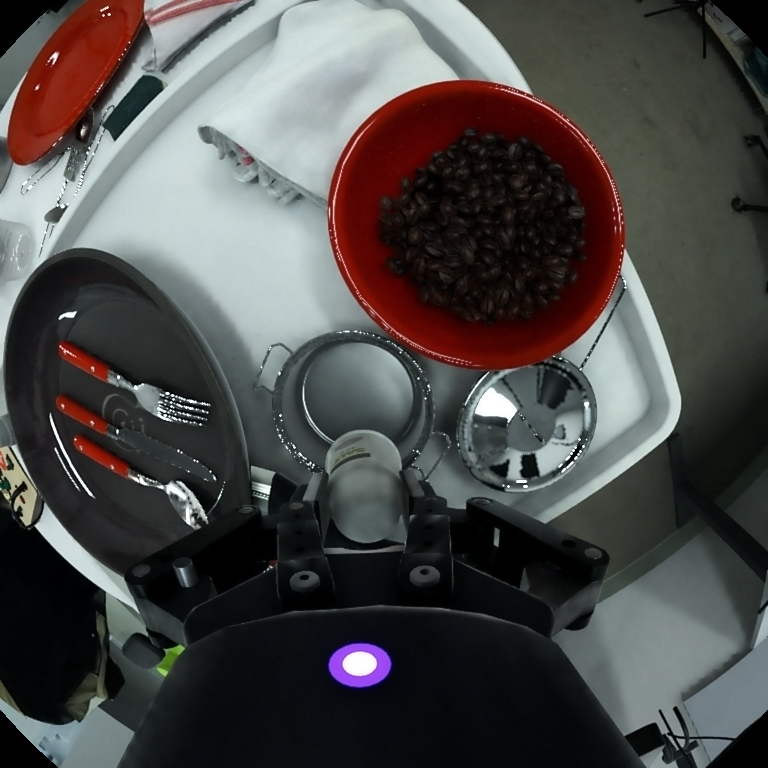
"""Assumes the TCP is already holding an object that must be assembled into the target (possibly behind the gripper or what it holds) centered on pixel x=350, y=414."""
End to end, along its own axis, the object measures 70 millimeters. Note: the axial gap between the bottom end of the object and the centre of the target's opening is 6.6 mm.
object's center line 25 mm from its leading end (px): (364, 480)
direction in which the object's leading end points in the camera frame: [-0.08, -0.09, 0.99]
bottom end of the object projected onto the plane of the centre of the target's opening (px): (364, 460)
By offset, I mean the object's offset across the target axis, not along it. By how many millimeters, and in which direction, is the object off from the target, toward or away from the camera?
27.1 mm away from the camera
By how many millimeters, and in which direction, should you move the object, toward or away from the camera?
27.1 mm toward the camera
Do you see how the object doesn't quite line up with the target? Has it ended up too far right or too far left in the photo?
It's ended up too far right.
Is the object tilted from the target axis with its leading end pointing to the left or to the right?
left
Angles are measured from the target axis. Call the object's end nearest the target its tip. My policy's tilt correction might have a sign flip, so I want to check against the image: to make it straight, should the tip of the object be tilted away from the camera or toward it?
The tip should be tilted toward the camera.
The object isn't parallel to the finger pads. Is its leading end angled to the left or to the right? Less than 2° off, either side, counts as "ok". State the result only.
ok
